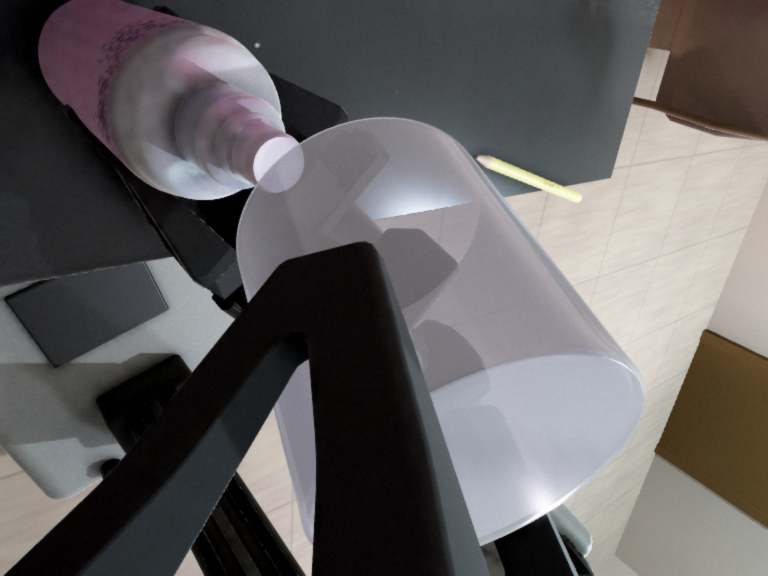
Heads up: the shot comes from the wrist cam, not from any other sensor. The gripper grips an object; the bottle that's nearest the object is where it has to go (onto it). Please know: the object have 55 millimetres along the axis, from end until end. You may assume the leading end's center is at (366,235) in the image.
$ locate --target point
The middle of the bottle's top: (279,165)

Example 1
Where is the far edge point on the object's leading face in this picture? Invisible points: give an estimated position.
(441,285)

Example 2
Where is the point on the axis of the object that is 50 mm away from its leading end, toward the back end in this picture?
(468,446)

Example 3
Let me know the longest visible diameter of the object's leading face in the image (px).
258 px

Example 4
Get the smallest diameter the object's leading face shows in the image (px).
198 px

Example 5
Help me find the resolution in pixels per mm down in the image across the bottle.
4.1

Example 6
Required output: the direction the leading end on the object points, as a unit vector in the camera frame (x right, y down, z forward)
[-0.31, -0.65, 0.69]

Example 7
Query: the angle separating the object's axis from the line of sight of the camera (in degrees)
41°

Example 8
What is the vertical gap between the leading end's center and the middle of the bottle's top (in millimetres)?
38.3 mm

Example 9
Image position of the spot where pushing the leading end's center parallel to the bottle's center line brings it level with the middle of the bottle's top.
(276,179)

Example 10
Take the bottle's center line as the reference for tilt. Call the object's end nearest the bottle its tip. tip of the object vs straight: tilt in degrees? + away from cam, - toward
+7°

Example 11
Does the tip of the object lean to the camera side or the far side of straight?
It leans to the far side, by 7°.

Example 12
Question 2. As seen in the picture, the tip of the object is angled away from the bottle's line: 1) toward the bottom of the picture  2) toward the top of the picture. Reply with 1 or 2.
2

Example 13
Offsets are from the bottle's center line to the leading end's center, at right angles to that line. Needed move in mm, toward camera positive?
1.2 mm

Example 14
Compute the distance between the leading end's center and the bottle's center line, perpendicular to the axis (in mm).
3.6 mm
